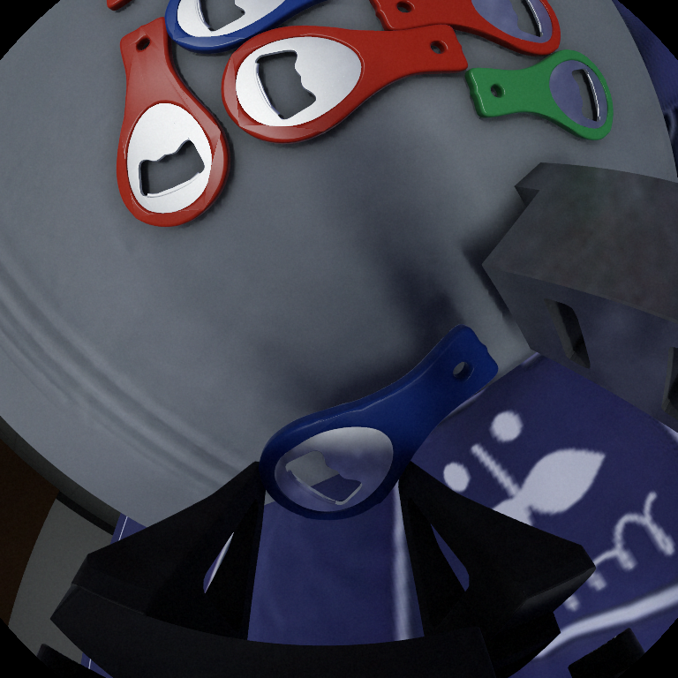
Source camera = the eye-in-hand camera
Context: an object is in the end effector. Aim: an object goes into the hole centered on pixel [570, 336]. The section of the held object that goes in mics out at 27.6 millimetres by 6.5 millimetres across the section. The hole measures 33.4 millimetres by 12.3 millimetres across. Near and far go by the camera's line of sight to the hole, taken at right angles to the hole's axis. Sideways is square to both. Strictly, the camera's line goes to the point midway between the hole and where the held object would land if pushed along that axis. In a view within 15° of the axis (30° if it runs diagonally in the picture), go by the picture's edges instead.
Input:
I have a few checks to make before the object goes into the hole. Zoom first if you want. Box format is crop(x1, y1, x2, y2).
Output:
crop(220, 140, 640, 560)
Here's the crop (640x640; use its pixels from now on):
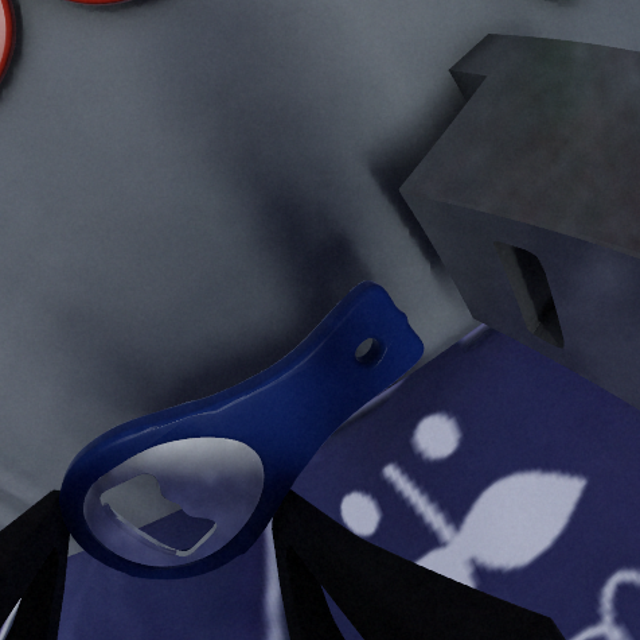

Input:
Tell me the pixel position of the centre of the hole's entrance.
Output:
x=534, y=299

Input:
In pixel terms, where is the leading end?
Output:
x=402, y=311

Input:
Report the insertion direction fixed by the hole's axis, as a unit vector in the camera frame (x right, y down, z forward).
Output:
[0.67, -0.74, -0.07]

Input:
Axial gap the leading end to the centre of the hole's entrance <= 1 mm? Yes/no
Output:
no

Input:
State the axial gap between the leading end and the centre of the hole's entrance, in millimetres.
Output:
21

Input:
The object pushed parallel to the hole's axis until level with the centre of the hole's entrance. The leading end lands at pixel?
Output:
x=458, y=239

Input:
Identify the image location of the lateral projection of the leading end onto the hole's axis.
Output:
x=478, y=377

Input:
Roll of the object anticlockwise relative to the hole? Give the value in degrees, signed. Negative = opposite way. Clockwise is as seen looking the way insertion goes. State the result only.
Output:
11

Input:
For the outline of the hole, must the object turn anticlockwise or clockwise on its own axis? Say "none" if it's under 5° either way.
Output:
clockwise

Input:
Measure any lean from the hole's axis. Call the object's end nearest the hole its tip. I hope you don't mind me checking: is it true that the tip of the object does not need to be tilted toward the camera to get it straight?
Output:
Yes

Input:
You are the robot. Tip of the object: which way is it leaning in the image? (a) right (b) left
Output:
a

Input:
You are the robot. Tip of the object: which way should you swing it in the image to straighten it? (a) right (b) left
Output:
b

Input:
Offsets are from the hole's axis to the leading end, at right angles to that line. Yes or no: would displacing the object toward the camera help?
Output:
Yes
